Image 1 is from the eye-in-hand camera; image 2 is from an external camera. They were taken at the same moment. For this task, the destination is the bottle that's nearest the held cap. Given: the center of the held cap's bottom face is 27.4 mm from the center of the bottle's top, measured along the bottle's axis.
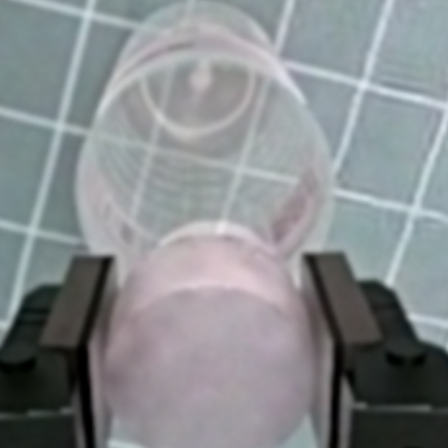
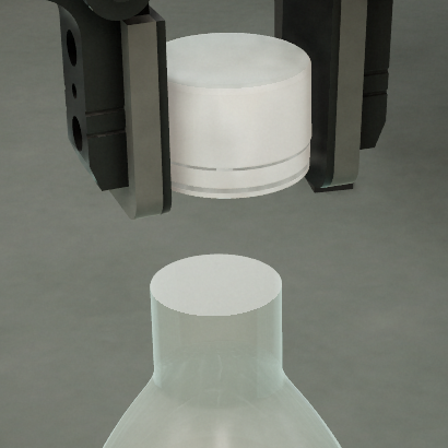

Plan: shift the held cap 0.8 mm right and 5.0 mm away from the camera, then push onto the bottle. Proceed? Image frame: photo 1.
Yes. It's already straight, so go ahead.
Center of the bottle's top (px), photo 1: [211, 285]
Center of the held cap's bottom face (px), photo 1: [209, 322]
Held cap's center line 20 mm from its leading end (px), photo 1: [210, 380]
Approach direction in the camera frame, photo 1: [-0.04, -0.26, 0.96]
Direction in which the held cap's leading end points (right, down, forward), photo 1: [-0.03, -0.26, 0.96]
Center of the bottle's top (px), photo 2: [215, 283]
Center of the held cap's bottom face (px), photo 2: [226, 164]
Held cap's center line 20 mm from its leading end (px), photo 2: [226, 62]
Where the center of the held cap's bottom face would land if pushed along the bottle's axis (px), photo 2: [229, 293]
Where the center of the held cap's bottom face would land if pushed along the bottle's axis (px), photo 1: [206, 261]
